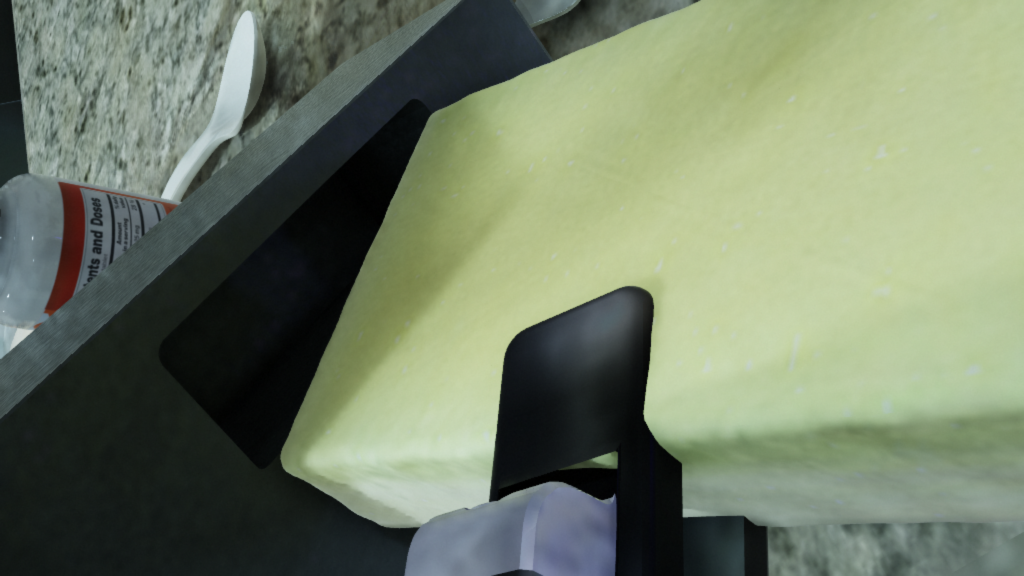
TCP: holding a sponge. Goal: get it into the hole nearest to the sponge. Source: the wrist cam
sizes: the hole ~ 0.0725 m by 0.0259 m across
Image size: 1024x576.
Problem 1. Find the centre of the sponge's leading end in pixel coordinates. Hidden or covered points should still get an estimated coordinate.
[402, 307]
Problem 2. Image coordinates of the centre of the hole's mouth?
[346, 265]
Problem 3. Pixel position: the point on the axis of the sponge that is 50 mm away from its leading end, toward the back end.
[643, 252]
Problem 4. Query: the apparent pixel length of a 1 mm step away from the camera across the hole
4.8
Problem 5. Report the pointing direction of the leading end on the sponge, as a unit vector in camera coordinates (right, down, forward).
[-0.71, 0.16, 0.69]
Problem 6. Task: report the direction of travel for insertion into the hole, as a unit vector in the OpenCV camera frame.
[-0.66, 0.18, 0.73]
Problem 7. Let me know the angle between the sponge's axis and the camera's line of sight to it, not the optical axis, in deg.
40 deg
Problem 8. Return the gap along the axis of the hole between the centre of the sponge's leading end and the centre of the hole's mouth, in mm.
11.8 mm
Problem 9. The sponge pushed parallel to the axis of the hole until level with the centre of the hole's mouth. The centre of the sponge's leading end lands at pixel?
[362, 319]
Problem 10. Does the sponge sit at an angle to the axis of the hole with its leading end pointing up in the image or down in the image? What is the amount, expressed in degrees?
up, 2 deg
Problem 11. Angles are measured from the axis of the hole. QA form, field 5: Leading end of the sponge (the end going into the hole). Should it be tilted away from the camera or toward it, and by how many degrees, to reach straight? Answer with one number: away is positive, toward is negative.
3°
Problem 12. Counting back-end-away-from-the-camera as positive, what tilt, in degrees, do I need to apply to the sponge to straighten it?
-3 degrees
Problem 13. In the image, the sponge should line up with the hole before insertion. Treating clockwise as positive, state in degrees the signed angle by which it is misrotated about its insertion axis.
-17°
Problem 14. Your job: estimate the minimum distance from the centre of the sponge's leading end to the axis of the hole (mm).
9.6 mm
